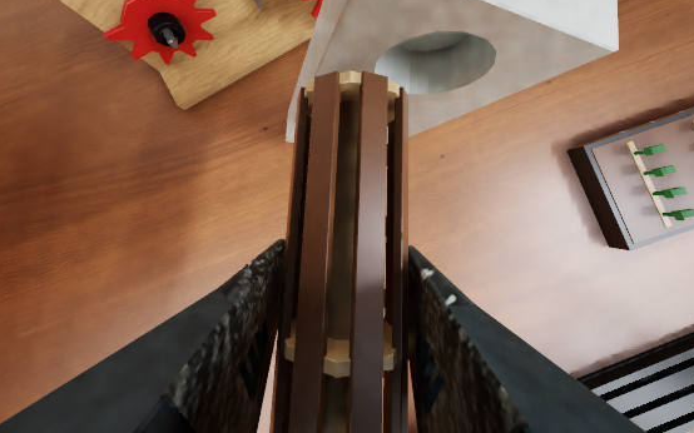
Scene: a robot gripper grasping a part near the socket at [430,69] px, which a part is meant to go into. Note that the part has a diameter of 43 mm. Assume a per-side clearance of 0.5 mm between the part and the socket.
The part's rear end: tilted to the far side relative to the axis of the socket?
no
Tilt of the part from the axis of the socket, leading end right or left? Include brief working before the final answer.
Leading end at (352, 103)
50 mm back along its center line: (346, 228)
If it were straight, that would be at (343, 227)
The difference has a component of 4.5 px right
At about 2.62 px/mm, that's 4.5 / 2.62 = 1.7 mm
Its rear end leans asin(1.7 / 50) = 2° that way, so its leading end points left
Final answer: left
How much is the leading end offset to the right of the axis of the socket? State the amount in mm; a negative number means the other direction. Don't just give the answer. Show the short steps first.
Leading end at (352, 103), socket at (430, 69)
Gap along the axis ≈ 15.3 mm
Pushed straight in, it lands at (354, 66)
Its miss has a component of 76.3 px left
Scale that way ≈ 2.52 px/mm
Offset = 76.3 / 2.52 = 30.3 mm
Final answer: -30.3
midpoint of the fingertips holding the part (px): (345, 253)
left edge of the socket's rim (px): (374, 71)
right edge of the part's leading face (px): (408, 100)
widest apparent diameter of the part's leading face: 110 px
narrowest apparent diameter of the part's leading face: 55 px
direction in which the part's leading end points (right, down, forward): [0.05, -0.98, 0.17]
